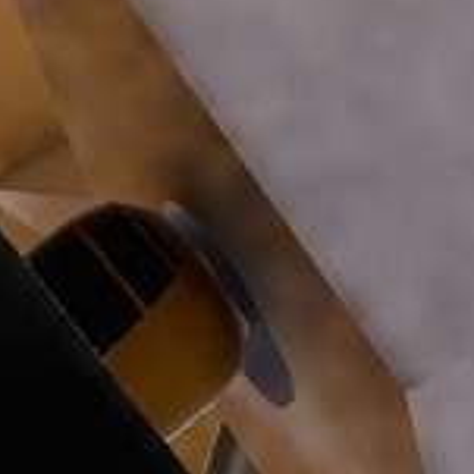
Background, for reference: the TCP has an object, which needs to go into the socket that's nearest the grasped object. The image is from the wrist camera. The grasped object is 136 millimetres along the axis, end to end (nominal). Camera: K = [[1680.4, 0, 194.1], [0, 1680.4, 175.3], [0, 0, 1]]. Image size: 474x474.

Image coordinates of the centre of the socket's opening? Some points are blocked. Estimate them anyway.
(225, 306)
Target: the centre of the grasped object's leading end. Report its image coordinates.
(207, 262)
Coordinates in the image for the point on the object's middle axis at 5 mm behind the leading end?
(148, 308)
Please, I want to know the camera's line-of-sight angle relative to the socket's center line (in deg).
78
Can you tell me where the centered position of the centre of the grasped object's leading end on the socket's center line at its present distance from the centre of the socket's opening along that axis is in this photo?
(218, 310)
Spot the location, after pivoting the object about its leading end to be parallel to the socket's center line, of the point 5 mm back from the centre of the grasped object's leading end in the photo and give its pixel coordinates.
(144, 300)
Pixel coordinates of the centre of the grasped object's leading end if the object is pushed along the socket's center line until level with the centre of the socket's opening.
(214, 257)
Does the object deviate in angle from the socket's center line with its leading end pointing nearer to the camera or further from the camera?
Nearer
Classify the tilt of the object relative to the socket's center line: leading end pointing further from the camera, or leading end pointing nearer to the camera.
Nearer
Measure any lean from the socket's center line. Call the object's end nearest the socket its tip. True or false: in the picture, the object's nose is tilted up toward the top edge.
True
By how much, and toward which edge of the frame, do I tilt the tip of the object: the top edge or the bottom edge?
7° toward the bottom edge
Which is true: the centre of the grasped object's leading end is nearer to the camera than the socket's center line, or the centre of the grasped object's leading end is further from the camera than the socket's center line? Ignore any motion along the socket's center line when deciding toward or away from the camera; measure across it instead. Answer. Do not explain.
Nearer
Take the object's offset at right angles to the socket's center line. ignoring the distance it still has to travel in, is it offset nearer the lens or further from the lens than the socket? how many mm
nearer the lens, 5.0 mm
